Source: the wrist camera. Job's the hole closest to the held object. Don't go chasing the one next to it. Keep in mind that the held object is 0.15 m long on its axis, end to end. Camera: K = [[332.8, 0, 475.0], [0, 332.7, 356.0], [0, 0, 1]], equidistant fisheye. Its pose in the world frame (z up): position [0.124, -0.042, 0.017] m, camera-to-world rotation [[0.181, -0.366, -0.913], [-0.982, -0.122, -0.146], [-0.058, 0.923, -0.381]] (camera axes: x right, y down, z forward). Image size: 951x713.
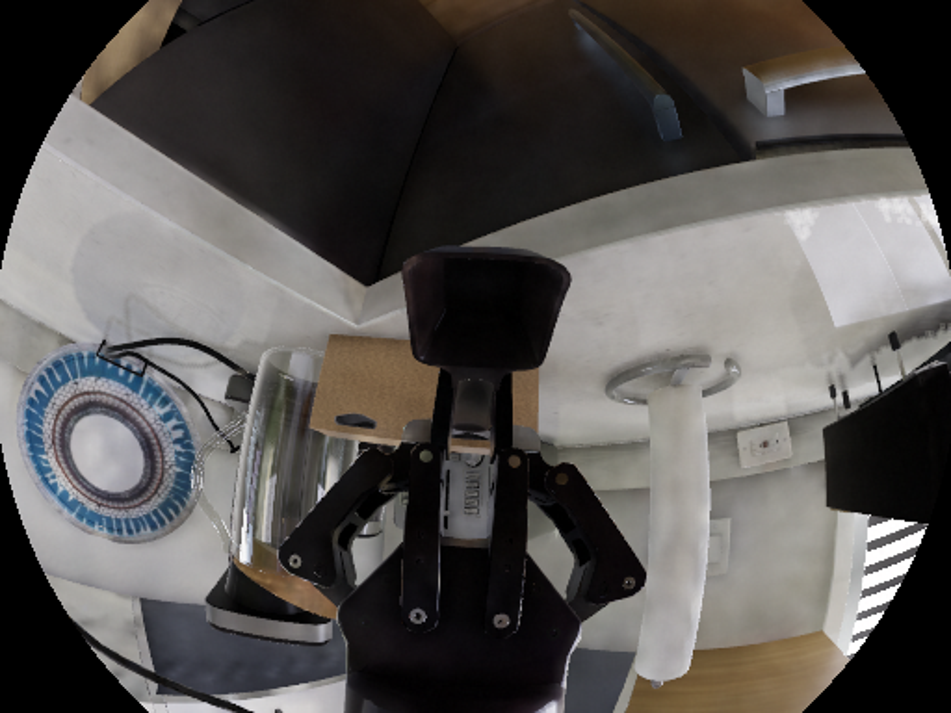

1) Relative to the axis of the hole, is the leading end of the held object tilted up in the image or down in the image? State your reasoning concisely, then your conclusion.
Leading end at [468, 430]
50 mm back along its center line: [470, 401]
If it were straight, that would be at [470, 413]
The difference has a component of 12.8 px up in the image
At about 1.97 px/mm, that's 12.8 / 1.97 = 6.5 mm
Its tail end leans asin(6.5 / 50) = 7° that way, so its leading end points down in the image
Answer: down
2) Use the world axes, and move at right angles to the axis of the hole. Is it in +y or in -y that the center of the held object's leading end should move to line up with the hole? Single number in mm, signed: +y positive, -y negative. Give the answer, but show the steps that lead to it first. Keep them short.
Move right ≈ 1.0 mm, along [0.14, -0.99, -0.06]
Move down in the image ≈ 0.2 mm, along [0.01, -0.06, 1.00]
y: 1.0 × -0.99 + 0.2 × -0.06 = -1.0 mm
Answer: -1.0
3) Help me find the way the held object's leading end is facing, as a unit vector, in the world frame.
[-0.98, -0.15, 0.13]
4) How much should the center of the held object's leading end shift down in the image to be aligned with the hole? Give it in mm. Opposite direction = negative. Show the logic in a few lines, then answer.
Leading end at [468, 430], hole at [469, 432]
Gap along the axis ≈ 5.5 mm
Pushed straight in, it lands at [468, 432]
Its miss has a component of 0.3 px up in the image
Scale that way ≈ 1.51 px/mm
Offset = 0.3 / 1.51 = 0.2 mm
Answer: 0.2
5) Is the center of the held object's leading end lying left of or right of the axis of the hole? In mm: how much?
left, 1.0 mm
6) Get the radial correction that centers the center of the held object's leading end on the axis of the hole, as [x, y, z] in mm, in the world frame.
[0.1, -1.0, 0.1]
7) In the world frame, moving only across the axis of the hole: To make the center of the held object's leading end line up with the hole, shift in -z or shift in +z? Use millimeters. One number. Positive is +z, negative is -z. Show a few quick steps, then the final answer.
Move right ≈ 1.0 mm, along [0.14, -0.99, -0.06]
Move down in the image ≈ 0.2 mm, along [0.01, -0.06, 1.00]
z: 1.0 × -0.06 + 0.2 × 1.0 = 0.1 mm
Answer: 0.1
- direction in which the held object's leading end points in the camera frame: [-0.04, 0.50, 0.87]
